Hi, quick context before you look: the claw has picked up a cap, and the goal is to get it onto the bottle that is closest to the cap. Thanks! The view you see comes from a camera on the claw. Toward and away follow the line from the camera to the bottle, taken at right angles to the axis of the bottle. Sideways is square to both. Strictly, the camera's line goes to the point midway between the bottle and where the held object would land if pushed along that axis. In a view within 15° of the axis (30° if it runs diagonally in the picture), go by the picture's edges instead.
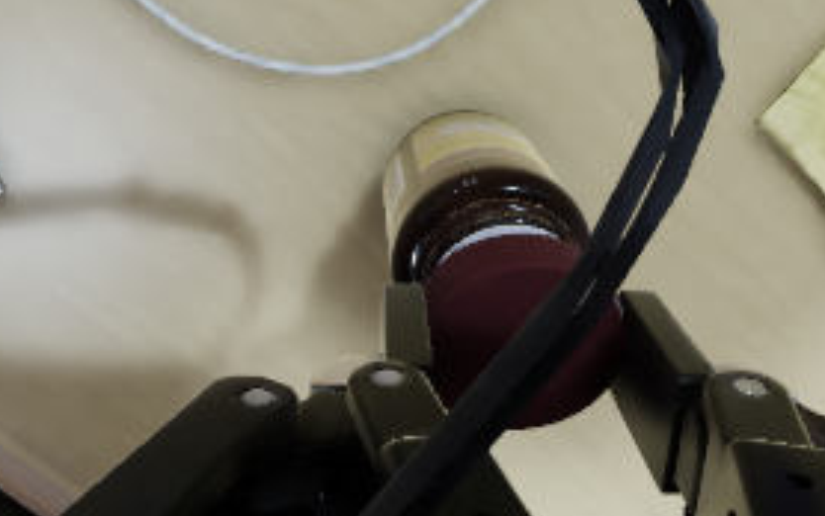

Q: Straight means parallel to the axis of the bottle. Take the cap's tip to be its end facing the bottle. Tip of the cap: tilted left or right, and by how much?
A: Right by 5.7°
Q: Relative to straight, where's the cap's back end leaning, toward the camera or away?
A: It's leaning away from the camera.
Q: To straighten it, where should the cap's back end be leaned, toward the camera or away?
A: It should be leaned toward the camera.
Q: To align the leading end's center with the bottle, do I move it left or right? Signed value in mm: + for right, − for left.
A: 0.1
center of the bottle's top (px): [509, 306]
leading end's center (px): [513, 319]
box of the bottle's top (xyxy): [423, 226, 594, 381]
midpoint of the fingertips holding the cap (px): [512, 330]
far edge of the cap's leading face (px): [543, 391]
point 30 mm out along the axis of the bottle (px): [538, 380]
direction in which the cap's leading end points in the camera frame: [0.00, -0.53, 0.85]
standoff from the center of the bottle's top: 5.5 mm
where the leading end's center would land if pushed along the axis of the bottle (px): [508, 307]
